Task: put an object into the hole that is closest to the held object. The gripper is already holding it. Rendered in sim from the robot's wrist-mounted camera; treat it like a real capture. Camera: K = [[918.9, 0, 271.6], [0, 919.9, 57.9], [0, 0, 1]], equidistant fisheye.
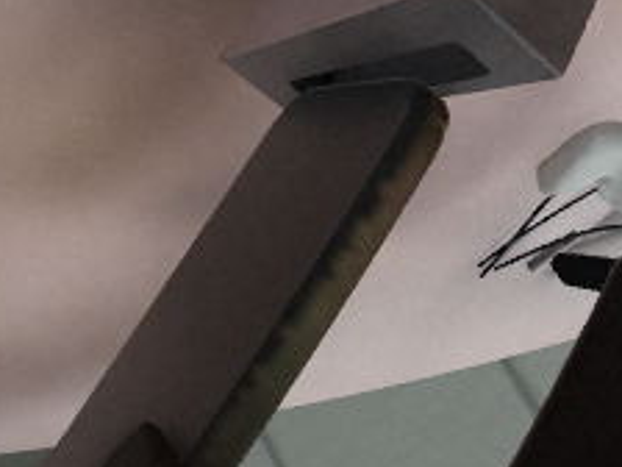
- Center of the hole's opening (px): (376, 79)
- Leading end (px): (371, 91)
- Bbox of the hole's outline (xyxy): [286, 40, 495, 106]
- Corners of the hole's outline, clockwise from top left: (286, 82), (456, 40), (495, 74), (317, 106)
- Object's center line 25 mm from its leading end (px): (315, 178)
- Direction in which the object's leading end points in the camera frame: [0.54, -0.80, 0.27]
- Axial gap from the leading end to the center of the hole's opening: 3 mm
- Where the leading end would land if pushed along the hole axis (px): (377, 80)
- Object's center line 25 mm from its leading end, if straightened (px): (320, 179)
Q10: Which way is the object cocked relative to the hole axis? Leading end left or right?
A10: Right
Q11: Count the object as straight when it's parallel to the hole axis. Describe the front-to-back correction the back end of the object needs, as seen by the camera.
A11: Leaning toward the camera
